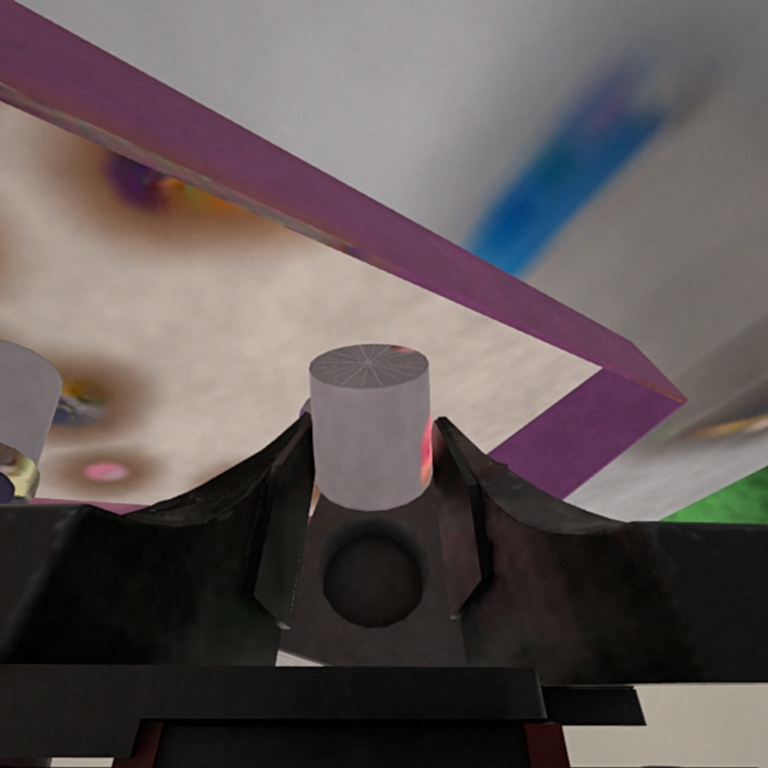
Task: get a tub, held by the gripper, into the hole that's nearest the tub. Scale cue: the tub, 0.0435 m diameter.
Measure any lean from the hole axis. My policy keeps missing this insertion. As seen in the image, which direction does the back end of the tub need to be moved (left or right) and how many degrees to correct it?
Right, 5 degrees
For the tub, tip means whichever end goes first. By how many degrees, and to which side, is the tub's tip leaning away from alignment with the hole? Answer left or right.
5 degrees, right
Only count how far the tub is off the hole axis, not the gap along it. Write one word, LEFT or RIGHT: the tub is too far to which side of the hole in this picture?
LEFT
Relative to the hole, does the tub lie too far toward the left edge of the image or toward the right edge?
It lies too far toward the left edge.
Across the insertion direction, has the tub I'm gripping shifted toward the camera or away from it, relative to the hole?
It has shifted away from the camera.
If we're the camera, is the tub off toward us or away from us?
away from us
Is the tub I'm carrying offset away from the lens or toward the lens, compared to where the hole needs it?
It's offset away from the lens.
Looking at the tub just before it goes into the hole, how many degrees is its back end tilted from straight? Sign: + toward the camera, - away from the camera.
-23°
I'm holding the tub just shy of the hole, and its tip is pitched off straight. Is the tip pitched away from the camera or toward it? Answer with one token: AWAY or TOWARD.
TOWARD
